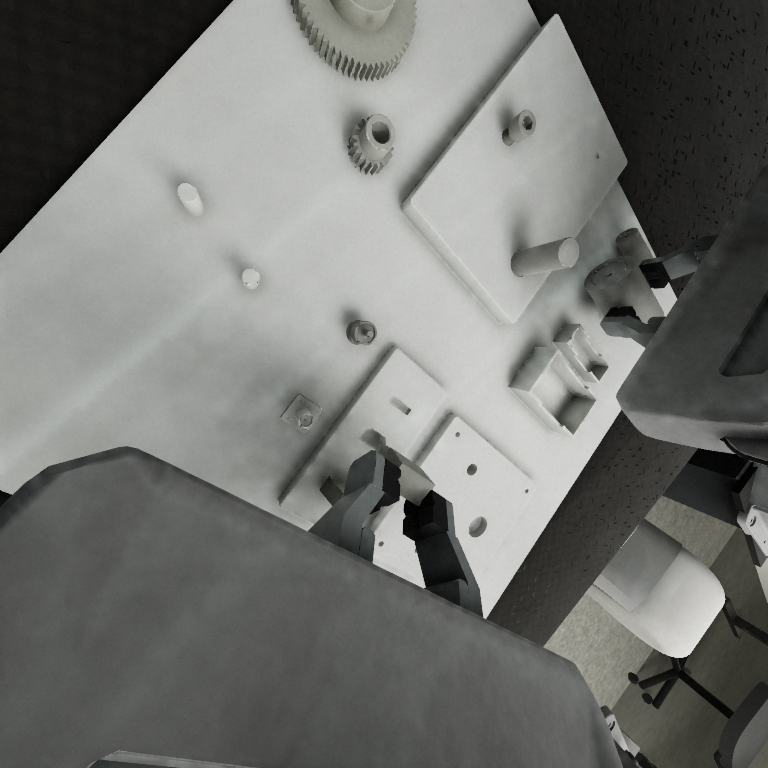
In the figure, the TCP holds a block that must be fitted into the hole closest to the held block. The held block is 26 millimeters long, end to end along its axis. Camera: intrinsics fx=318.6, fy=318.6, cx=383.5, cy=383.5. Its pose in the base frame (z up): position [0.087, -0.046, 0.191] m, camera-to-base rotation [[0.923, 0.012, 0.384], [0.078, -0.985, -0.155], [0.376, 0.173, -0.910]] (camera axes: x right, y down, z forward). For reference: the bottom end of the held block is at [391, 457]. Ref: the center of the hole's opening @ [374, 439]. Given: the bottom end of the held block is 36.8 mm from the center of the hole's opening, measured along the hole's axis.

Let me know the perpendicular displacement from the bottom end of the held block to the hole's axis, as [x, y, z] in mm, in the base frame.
[4.7, -3.5, 0.0]
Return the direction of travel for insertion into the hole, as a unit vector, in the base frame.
[0.00, 0.00, -1.00]
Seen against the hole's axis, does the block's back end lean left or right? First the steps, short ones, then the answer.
Leading end at [391, 457]
20 mm back along its center line: [405, 478]
If it were straight, that would be at [408, 474]
The difference has a component of 3.0 px left
At about 2.02 px/mm, that's 3.0 / 2.02 = 1.5 mm
Its back end leans asin(1.5 / 20) = 4° that way, so its leading end points right
So: left
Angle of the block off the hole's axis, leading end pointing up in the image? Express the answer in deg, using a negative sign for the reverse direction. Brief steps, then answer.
Leading end at [391, 457]
20 mm back along its center line: [405, 478]
If it were straight, that would be at [408, 474]
The difference has a component of 3.0 px down in the image
At about 2.05 px/mm, that's 3.0 / 2.05 = 1.5 mm
Its back end leans asin(1.5 / 20) = 4° that way, so its leading end points up in the image
So: +4
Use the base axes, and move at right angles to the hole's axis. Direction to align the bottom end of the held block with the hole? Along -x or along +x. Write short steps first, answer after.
Move right ≈ 4.4 mm, along [1.00, 0.08, 0.00]
Move down in the image ≈ 3.8 mm, along [0.08, -1.00, 0.00]
x: 4.4 × 1.0 + 3.8 × 0.08 = 4.7 mm
So: +x
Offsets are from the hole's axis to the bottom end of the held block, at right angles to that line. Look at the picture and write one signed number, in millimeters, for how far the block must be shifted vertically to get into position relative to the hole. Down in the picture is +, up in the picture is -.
+3.8 mm
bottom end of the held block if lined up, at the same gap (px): [398, 463]
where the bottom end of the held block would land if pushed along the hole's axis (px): [367, 434]
